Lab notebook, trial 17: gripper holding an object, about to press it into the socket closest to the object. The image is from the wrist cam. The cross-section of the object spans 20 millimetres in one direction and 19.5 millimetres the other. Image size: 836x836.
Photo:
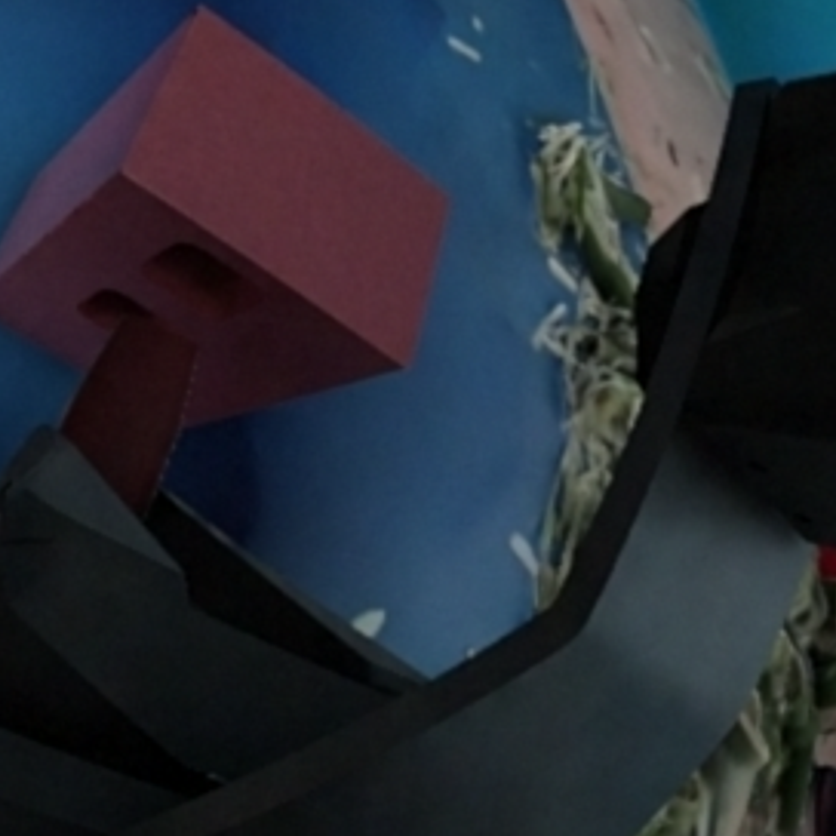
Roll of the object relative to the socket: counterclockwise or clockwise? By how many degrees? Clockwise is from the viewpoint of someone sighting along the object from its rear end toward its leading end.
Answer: 14° counterclockwise
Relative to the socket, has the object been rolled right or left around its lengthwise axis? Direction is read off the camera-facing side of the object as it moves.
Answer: Left
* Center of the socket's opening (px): [202, 283]
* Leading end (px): [154, 341]
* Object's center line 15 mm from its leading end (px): [125, 410]
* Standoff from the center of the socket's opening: 14.8 mm
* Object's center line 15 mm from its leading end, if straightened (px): [124, 410]
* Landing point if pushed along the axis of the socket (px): [181, 278]
